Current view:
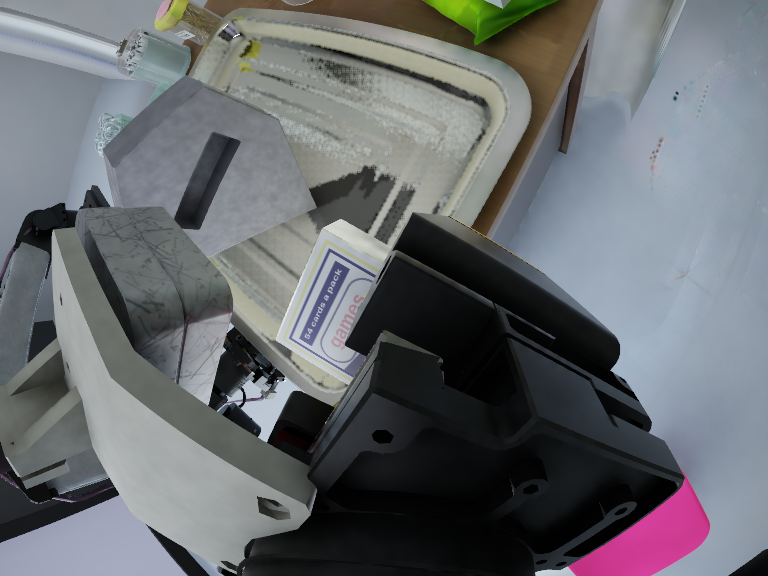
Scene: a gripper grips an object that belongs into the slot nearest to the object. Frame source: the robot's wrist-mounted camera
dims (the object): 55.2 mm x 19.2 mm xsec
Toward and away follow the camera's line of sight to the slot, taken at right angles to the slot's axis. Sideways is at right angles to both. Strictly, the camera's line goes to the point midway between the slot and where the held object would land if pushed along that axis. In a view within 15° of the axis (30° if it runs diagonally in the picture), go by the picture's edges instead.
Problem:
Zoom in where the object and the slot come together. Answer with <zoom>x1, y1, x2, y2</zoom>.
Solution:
<zoom>120, 30, 420, 330</zoom>
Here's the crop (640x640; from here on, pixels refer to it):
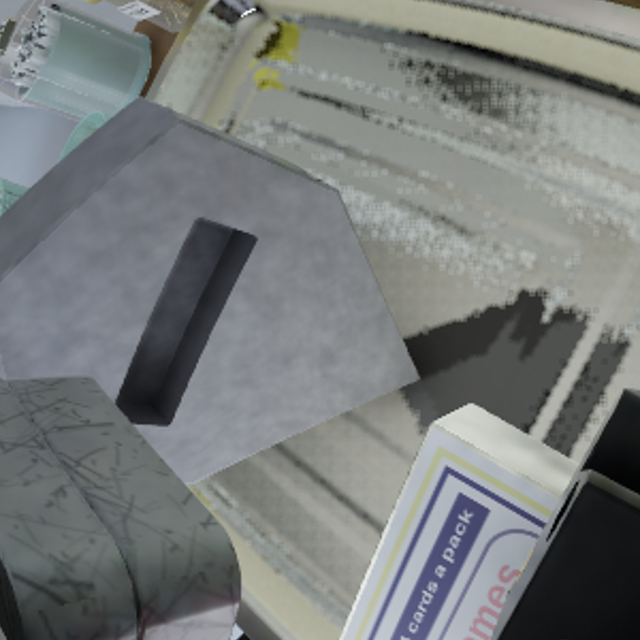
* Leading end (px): (394, 535)
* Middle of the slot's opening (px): (180, 328)
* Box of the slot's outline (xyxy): [107, 215, 259, 426]
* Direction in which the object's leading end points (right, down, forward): [-0.86, -0.50, 0.02]
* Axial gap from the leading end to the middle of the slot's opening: 86 mm
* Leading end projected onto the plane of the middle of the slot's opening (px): (179, 328)
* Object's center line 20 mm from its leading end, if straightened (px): (467, 602)
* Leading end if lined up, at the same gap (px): (394, 535)
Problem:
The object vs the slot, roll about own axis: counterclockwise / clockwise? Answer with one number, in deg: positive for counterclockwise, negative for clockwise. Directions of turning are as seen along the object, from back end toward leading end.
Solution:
8
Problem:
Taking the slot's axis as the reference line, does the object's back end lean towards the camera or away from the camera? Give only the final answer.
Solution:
Away
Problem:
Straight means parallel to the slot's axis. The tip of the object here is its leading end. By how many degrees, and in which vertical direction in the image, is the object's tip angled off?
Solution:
11° down
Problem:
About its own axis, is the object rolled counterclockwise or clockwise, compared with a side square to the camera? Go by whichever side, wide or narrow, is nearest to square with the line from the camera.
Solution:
Counterclockwise
